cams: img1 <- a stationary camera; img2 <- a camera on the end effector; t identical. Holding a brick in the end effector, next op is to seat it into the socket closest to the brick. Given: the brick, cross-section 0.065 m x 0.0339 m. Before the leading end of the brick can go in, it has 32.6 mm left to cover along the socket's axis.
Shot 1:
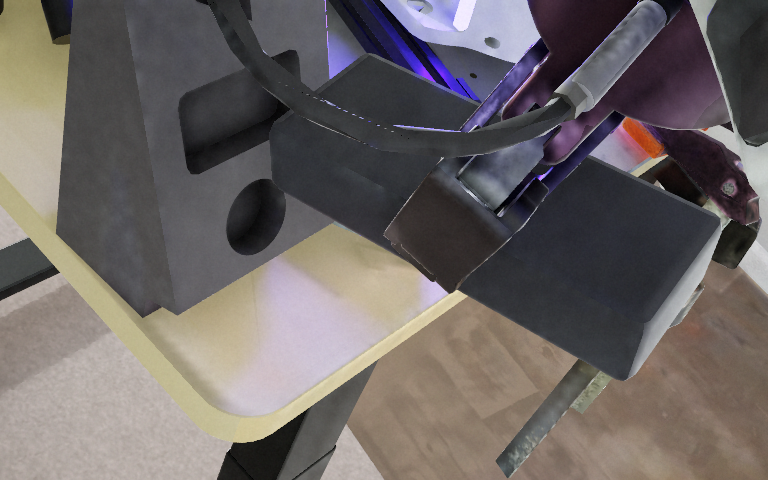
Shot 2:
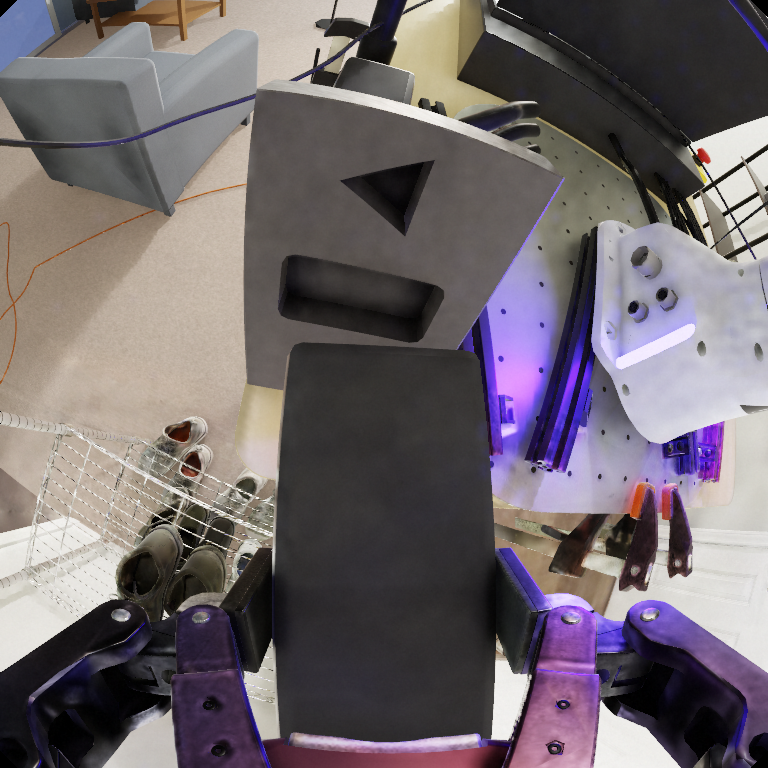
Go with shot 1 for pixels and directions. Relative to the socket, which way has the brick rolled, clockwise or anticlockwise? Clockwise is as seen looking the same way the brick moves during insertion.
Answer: anticlockwise

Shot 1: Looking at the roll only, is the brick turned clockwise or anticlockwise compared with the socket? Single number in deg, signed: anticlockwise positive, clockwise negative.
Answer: +9

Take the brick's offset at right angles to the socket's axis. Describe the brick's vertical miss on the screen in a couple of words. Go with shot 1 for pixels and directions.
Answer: Too far up

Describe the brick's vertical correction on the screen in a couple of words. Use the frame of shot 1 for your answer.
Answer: Move it down

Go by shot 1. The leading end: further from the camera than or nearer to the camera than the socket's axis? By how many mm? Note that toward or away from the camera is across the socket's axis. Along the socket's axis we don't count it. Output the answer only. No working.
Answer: 7 mm further

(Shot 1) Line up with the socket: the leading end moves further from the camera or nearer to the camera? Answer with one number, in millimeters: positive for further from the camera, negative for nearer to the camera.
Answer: -7

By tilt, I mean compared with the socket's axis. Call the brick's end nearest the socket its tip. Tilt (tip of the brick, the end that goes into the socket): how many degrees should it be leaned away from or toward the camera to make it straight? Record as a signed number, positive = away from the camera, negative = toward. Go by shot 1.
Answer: 10°
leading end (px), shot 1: [318, 115]
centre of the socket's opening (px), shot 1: [244, 110]
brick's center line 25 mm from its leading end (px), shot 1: [367, 140]
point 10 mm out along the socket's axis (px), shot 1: [261, 116]
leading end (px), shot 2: [382, 363]
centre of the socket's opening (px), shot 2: [358, 302]
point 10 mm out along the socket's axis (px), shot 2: [356, 318]
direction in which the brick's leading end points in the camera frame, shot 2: [0.00, -0.92, 0.40]
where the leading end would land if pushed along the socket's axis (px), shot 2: [384, 302]
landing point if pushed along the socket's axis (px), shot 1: [262, 96]
